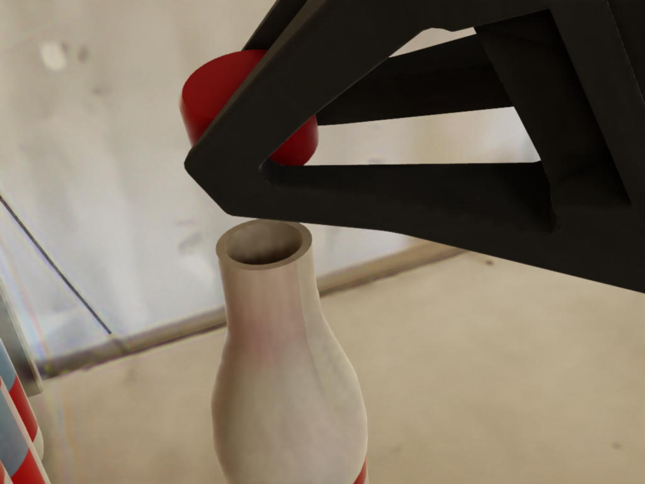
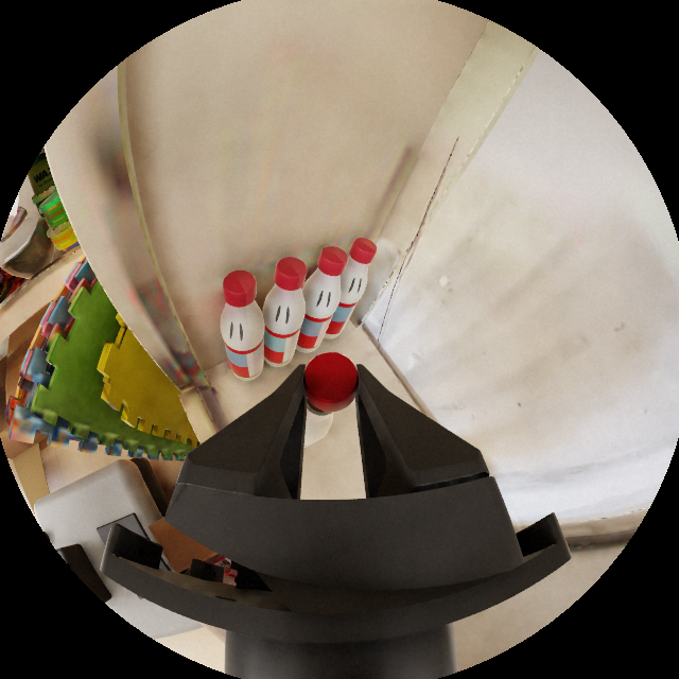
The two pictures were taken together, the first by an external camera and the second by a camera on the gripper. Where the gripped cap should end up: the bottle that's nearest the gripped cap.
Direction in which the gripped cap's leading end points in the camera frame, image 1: [0.13, 0.68, 0.72]
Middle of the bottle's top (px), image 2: (321, 397)
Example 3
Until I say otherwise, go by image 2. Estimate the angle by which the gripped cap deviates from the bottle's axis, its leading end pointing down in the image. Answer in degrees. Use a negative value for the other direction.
0
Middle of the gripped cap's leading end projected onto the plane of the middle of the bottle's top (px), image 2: (320, 400)
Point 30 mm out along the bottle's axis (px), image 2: (334, 379)
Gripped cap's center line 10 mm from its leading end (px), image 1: (246, 102)
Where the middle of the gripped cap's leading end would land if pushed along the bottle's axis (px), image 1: (270, 243)
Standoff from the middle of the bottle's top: 23.5 mm
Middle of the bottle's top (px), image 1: (263, 242)
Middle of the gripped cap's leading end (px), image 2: (331, 386)
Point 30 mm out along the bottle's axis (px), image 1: (245, 112)
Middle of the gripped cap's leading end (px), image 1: (256, 143)
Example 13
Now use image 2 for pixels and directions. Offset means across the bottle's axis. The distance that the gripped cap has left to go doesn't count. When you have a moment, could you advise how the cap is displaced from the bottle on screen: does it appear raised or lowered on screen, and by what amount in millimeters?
Lowered, 1.5 mm
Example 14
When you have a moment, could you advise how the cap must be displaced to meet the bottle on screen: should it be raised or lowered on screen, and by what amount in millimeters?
Raised, 1.5 mm
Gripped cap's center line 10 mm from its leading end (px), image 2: (331, 379)
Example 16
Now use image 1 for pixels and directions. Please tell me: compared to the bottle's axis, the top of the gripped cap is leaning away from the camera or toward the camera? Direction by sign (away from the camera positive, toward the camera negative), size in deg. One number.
-14
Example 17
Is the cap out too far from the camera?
No
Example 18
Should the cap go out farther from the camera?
Yes
